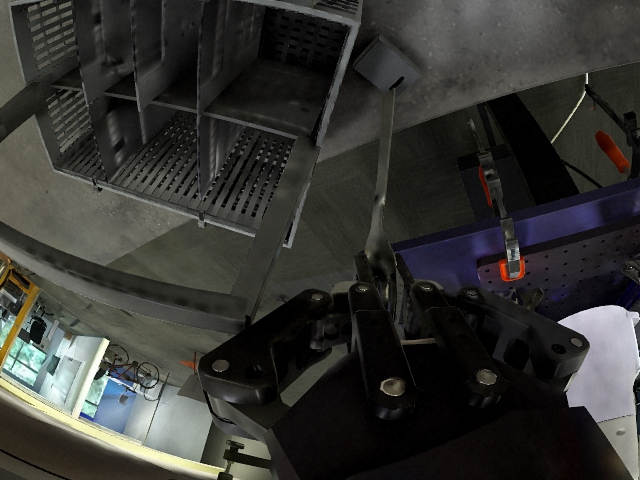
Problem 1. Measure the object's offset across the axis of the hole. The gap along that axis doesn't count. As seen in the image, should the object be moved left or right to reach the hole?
Right

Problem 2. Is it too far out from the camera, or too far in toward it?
Too far out from the camera, 6 mm.

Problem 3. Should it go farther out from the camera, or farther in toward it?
Farther in toward the camera, 6 mm.

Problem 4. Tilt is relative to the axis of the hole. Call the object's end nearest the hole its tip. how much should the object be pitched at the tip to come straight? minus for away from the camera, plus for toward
-18°

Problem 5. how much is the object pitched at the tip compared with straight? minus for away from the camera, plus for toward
+18°

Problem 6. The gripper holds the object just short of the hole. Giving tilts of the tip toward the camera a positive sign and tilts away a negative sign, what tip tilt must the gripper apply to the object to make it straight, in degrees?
-18°
